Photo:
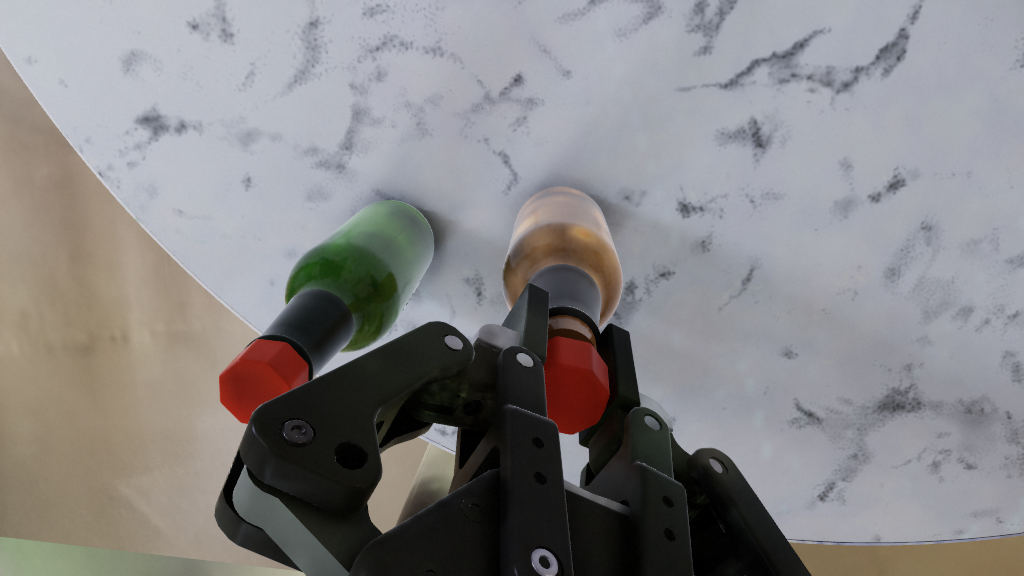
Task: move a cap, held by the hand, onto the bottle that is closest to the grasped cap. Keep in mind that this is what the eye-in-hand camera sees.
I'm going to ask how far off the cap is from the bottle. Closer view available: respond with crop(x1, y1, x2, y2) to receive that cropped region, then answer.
crop(470, 280, 630, 440)
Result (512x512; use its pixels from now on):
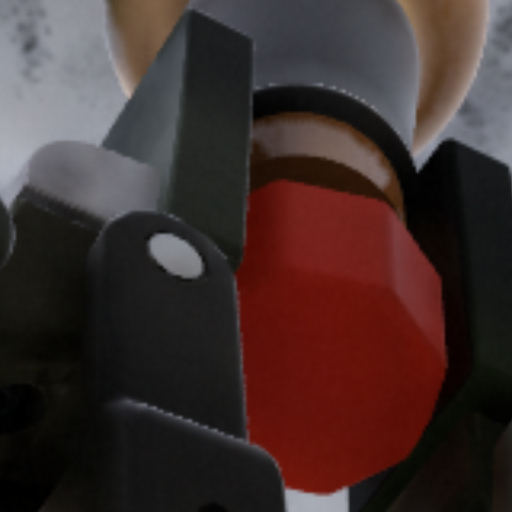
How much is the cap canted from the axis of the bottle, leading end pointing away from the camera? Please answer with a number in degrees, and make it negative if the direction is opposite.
-8.5
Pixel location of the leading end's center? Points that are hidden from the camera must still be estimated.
[301, 296]
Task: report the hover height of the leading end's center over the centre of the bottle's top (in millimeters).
4.4 mm
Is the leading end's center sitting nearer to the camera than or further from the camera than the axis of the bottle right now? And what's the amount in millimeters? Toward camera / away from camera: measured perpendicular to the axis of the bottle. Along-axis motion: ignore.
further, 1.8 mm
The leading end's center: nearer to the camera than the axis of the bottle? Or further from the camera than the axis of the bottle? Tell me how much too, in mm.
further, 1.8 mm
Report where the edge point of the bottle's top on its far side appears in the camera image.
[301, 357]
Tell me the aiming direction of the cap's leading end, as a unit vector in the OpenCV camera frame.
[0.05, -0.45, 0.89]
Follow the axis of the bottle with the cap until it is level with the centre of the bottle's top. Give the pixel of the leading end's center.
[300, 275]
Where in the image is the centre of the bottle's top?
[298, 257]
